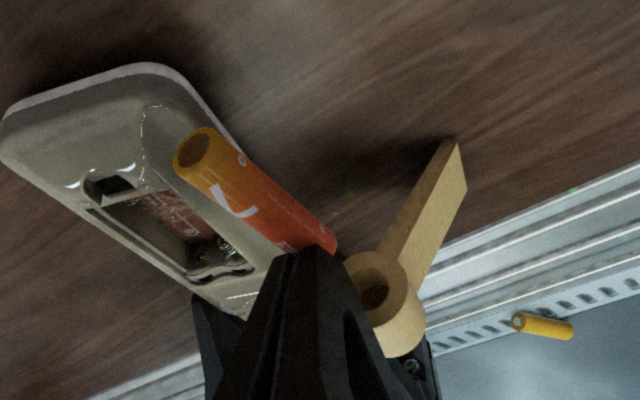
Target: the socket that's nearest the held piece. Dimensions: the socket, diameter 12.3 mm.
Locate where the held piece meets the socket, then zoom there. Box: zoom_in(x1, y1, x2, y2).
zoom_in(200, 120, 450, 370)
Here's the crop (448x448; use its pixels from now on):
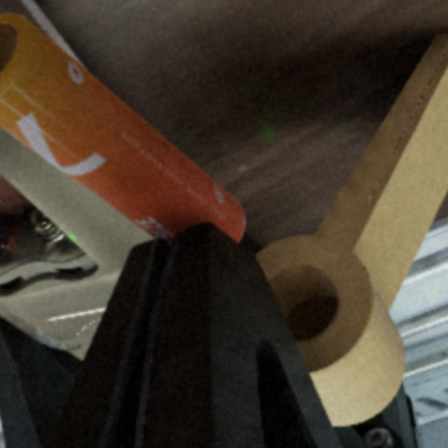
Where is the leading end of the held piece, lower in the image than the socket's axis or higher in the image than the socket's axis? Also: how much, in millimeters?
0.6 mm lower
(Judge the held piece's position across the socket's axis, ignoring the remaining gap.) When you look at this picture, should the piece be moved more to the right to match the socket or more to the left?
right
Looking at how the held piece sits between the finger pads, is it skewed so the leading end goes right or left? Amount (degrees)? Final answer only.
1 degree right
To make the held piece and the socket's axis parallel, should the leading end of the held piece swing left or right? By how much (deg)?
12 degrees left
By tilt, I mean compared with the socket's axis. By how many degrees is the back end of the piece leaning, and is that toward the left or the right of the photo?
12°, toward the left.
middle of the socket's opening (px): (298, 302)
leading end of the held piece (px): (217, 234)
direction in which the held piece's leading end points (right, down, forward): [0.51, 0.47, 0.72]
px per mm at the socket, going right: 6.4
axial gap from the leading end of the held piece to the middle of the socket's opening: 27.4 mm
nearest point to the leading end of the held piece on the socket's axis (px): (244, 226)
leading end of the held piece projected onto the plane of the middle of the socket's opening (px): (275, 309)
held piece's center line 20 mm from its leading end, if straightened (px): (160, 162)
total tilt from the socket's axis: 12 degrees
